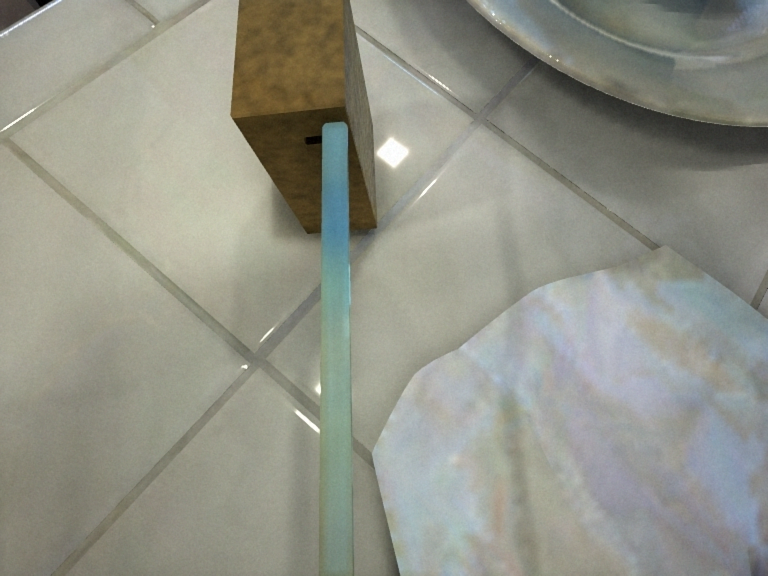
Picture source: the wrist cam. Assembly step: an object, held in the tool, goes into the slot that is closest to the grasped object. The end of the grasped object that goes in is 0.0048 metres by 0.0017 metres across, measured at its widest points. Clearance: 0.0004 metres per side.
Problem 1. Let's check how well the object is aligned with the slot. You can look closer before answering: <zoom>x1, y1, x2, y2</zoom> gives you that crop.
<zoom>230, 60, 470, 300</zoom>
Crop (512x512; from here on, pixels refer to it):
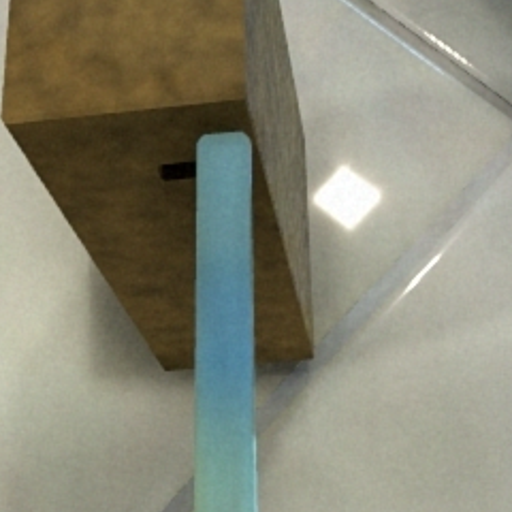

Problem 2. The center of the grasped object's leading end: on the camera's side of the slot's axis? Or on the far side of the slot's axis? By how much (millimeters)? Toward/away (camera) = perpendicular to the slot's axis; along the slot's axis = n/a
7.4 mm to the camera's side

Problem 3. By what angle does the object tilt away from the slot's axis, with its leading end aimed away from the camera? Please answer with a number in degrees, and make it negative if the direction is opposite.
1

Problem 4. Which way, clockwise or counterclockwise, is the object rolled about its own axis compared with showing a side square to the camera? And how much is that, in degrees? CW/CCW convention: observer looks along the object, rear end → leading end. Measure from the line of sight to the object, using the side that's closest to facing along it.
11° counterclockwise

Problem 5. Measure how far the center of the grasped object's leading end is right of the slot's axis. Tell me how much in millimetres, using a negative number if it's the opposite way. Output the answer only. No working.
3.4

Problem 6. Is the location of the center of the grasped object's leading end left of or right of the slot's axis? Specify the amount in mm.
3.4 mm right

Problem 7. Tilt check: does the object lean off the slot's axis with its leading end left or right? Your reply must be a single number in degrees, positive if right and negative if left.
1
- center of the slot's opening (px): [187, 170]
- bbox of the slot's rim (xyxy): [158, 159, 216, 180]
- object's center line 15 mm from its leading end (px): [224, 286]
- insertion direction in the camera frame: [-0.05, -0.95, 0.30]
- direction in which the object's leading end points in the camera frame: [-0.04, -0.95, 0.31]
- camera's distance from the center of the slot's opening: 9.4 cm
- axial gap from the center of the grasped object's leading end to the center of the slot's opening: 1.9 mm
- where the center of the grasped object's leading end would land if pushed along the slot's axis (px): [223, 120]
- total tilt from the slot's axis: 1°
